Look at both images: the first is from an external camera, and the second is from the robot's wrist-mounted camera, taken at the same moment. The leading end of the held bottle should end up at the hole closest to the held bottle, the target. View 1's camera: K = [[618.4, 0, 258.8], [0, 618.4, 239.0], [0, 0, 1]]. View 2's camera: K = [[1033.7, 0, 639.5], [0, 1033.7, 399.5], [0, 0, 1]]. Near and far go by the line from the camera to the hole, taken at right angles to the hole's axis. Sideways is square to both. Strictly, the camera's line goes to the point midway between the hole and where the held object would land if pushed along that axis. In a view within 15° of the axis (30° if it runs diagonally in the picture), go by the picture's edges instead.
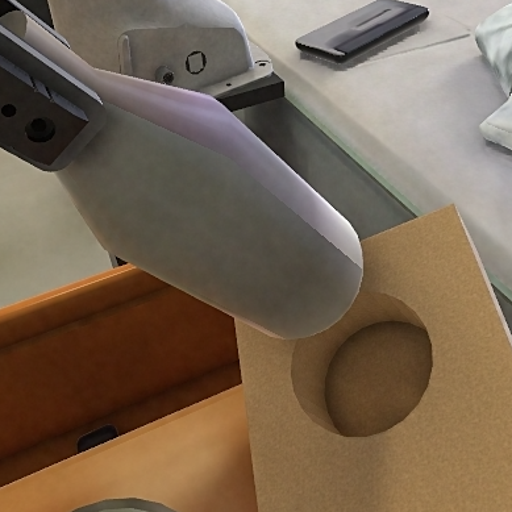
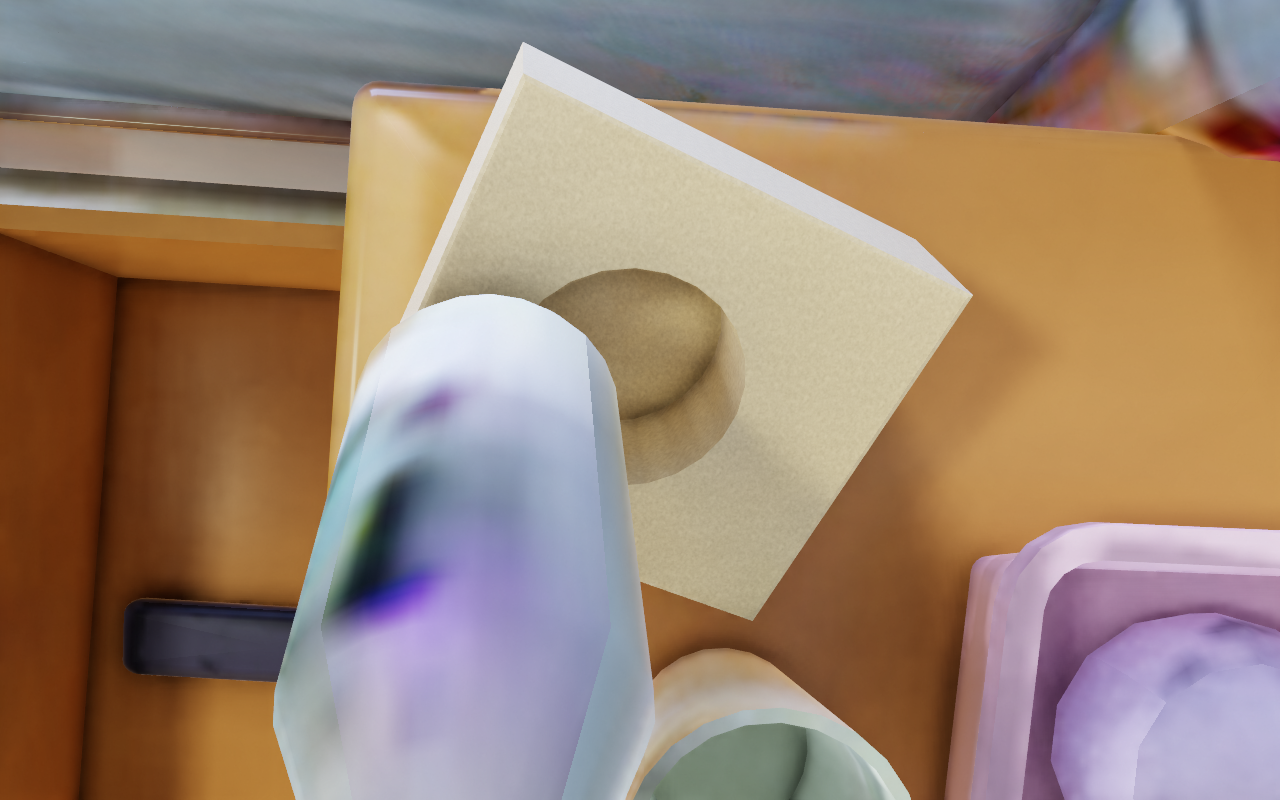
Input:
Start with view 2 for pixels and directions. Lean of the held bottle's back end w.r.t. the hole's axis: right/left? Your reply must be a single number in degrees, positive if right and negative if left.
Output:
-1
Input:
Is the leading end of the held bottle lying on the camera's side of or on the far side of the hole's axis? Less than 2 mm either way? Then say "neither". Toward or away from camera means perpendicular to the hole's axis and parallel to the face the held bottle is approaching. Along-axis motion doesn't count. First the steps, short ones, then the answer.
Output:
View 2: leading end at [489, 394], hole at [626, 382]
View 1: leading end at [307, 277], hole at [357, 360]
Let g be the gap along the axis, d the offset away from view 2's camera, and s the offset to the right in view 2
s ≈ -32.2 mm
In view 2 it looks -3.4 mm out along the axis: 0.46 g + 0.88 d + 0.12 s = -3.4
In view 1 it looks -12.7 mm across the axis (down is positive): 1.0 d + 0.09 s = -12.7
Solving: g = 19.8 mm, d = -9.8 mm
=> Camera's side
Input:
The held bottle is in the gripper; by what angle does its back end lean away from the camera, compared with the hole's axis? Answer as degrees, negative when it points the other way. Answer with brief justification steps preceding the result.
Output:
If it were straight, the held bottle would be seen about 27° from end-on
It's seen about 32° from end-on
Its back end leans 32 - 27 = 5° away from the camera, so its leading end points towards the camera
=> 5
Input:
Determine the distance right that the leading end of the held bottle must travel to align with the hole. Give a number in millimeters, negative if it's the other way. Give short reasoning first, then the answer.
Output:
Leading end at [489, 394], hole at [626, 382]
Gap along the axis ≈ 20.0 mm
Pushed straight in, it lands at [492, 356]
Its miss has a component of 131.5 px left
Scale that way ≈ 4.08 px/mm
Offset = 131.5 / 4.08 = 32.2 mm
=> 32.2
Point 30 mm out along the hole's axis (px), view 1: [328, 335]
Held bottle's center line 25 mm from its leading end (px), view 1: [274, 255]
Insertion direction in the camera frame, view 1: [0.48, 0.45, 0.75]
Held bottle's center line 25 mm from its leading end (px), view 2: [485, 459]
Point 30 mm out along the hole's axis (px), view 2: [637, 443]
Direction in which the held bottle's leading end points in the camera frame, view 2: [-0.09, -0.54, 0.84]
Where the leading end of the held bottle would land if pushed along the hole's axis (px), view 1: [326, 296]
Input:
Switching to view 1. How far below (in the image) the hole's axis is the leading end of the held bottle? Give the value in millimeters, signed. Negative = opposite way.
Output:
-11.2
